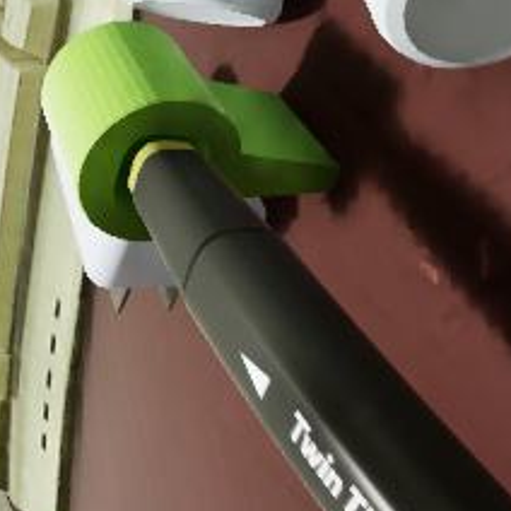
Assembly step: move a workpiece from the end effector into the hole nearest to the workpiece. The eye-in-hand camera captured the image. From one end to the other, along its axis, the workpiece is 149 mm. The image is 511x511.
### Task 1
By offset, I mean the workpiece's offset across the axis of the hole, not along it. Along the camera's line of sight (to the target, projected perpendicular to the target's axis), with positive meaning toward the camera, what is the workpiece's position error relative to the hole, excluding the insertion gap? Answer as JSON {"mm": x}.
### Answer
{"mm": 2.6}

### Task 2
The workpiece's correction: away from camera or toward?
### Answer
Away from the camera.

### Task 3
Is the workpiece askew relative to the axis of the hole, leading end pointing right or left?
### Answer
left
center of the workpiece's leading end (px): [160, 167]
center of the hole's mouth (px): [162, 175]
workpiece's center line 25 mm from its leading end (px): [231, 267]
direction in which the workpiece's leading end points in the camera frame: [-0.55, -0.47, 0.69]
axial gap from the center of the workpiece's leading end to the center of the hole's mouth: 1.2 mm
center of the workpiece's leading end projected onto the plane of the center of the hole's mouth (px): [158, 163]
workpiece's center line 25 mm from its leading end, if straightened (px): [220, 271]
